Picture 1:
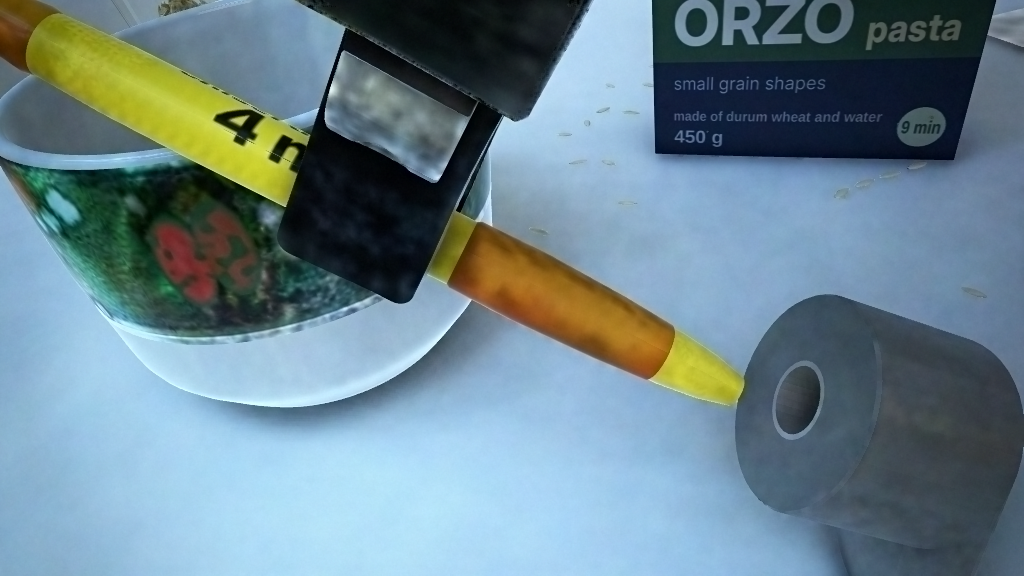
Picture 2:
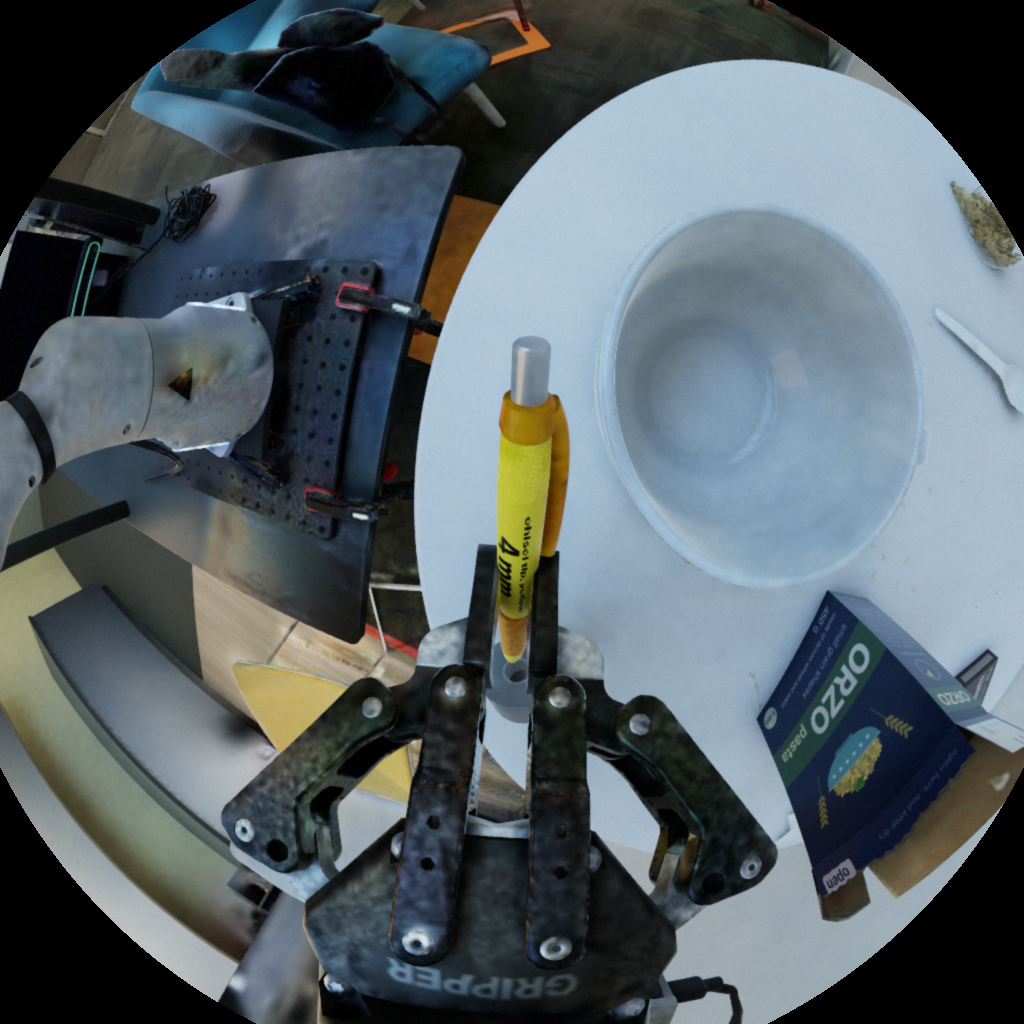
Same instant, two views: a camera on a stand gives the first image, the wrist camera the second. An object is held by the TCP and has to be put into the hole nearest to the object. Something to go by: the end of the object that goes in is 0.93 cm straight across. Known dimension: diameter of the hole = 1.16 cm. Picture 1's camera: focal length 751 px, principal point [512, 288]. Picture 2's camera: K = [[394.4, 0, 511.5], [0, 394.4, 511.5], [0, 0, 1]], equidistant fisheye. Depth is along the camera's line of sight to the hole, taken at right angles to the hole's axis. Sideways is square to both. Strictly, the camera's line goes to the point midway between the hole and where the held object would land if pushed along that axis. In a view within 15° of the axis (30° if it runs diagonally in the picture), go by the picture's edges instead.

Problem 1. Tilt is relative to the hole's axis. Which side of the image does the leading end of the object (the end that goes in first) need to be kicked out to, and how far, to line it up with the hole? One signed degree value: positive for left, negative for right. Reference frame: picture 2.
-8.7°
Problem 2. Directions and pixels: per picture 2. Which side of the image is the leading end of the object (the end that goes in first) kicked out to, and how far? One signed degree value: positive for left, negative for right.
8.7°
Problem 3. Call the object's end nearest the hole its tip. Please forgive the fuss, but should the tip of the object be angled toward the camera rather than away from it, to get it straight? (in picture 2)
Yes
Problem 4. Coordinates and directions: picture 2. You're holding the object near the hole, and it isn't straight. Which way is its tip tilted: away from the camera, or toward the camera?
away
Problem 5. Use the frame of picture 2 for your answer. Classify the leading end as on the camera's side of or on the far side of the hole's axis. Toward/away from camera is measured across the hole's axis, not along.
Far side
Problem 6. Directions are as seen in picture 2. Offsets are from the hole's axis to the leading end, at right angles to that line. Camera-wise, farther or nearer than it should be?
Farther
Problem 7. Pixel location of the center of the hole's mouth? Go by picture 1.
[797, 399]
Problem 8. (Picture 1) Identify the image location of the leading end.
[737, 392]
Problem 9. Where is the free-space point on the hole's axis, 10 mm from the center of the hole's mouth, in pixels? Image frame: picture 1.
[744, 384]
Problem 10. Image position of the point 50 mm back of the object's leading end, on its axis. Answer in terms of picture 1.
[464, 255]
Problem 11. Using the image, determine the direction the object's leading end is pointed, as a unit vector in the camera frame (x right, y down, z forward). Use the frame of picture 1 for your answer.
[0.89, 0.45, 0.08]
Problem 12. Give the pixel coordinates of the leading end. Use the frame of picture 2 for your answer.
[512, 658]
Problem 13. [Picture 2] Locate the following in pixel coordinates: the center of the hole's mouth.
[517, 670]
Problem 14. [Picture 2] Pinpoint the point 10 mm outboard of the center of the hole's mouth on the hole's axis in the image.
[513, 661]
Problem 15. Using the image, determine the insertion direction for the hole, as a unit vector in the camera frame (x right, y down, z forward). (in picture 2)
[0.17, 0.71, 0.68]
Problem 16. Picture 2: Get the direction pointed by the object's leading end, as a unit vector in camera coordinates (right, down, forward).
[-0.02, 0.67, 0.74]
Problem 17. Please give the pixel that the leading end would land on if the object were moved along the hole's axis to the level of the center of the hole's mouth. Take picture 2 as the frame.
[516, 667]
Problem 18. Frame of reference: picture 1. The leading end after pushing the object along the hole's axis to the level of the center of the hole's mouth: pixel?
[792, 408]
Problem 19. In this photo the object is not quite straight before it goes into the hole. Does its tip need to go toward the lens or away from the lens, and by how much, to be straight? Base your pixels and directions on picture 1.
Away from the lens, 6.8°
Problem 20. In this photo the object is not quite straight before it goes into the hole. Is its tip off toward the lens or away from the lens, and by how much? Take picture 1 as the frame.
Toward the lens, 6.8°
